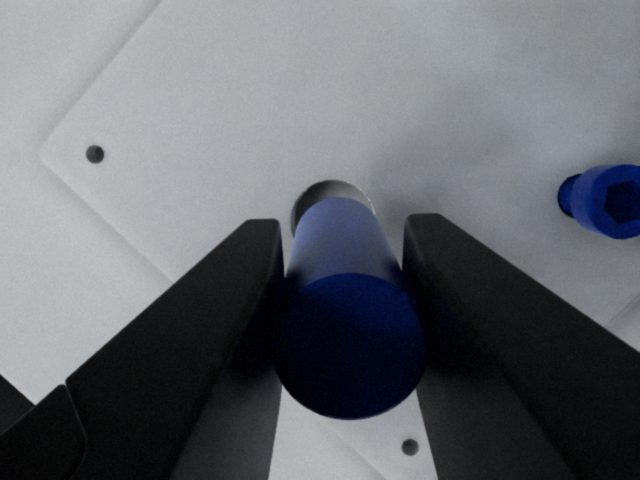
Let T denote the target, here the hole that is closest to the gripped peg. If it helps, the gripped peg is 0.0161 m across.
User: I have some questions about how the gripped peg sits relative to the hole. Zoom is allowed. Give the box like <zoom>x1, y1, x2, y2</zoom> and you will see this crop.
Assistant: <zoom>180, 140, 420, 380</zoom>
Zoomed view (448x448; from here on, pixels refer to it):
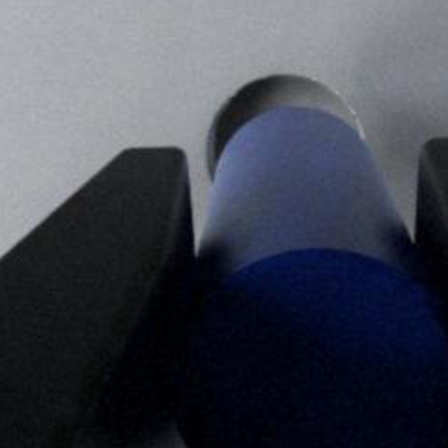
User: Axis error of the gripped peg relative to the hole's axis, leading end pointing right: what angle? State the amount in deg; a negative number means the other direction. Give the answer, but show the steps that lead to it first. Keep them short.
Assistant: Leading end at (296, 186)
30 mm back along its center line: (306, 282)
If it were straight, that would be at (286, 243)
The difference has a component of 20.2 px right
At about 14.08 px/mm, that's 20.2 / 14.08 = 1.4 mm
Its tail end leans asin(1.4 / 30) = 3° that way, so its leading end points left
So: -3
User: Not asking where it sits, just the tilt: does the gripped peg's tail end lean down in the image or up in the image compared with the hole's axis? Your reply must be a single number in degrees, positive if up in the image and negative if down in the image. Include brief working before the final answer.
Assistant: Leading end at (296, 186)
30 mm back along its center line: (306, 282)
If it were straight, that would be at (286, 243)
The difference has a component of 40.0 px down in the image
At about 13.81 px/mm, that's 40.0 / 13.81 = 2.9 mm
Its tail end leans asin(2.9 / 30) = 6° that way, so its leading end points up in the image
So: -6
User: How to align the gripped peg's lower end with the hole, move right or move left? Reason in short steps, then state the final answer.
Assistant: Leading end at (296, 186), hole at (285, 153)
Gap along the axis ≈ 12.3 mm
Pushed straight in, it lands at (298, 171)
Its miss has a component of 13.4 px right
Scale that way ≈ 9.12 px/mm
Offset = 13.4 / 9.12 = 1.5 mm
So: left
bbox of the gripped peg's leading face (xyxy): [214, 105, 377, 264]
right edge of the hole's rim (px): (364, 154)
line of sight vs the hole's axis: 6 deg
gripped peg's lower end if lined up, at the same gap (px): (281, 166)
